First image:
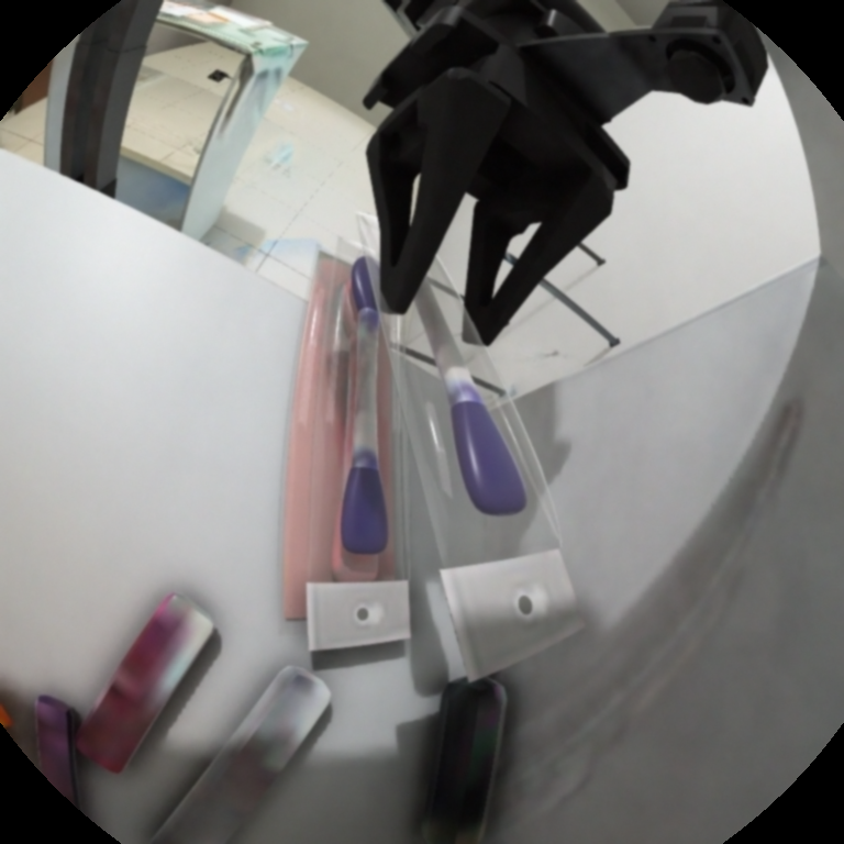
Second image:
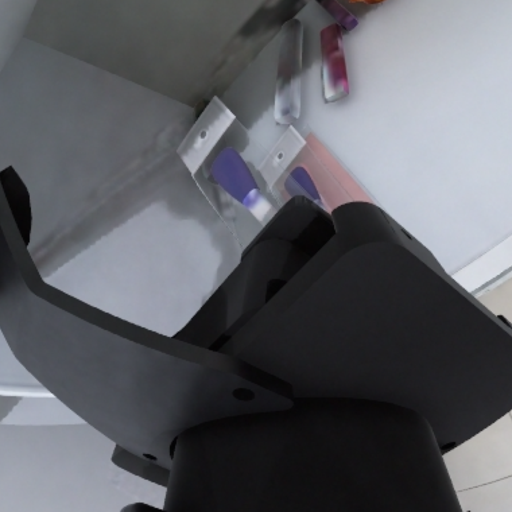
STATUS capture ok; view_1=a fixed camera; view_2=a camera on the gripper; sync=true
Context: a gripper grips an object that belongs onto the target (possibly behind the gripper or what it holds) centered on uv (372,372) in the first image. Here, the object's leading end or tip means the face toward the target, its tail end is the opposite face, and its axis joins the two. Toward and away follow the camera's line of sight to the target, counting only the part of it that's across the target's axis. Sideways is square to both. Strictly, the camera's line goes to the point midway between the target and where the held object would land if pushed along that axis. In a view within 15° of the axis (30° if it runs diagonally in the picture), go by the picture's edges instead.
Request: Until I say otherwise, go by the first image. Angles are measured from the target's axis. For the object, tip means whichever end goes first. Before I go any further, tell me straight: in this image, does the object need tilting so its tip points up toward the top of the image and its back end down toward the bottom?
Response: Yes
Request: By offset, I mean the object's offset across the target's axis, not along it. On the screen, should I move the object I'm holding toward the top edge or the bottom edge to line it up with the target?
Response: top
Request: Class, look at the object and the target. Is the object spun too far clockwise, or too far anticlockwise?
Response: anticlockwise
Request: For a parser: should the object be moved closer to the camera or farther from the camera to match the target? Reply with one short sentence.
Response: It should be moved farther from the camera.
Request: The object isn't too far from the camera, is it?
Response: No, it isn't.
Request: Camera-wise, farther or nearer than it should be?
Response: Nearer
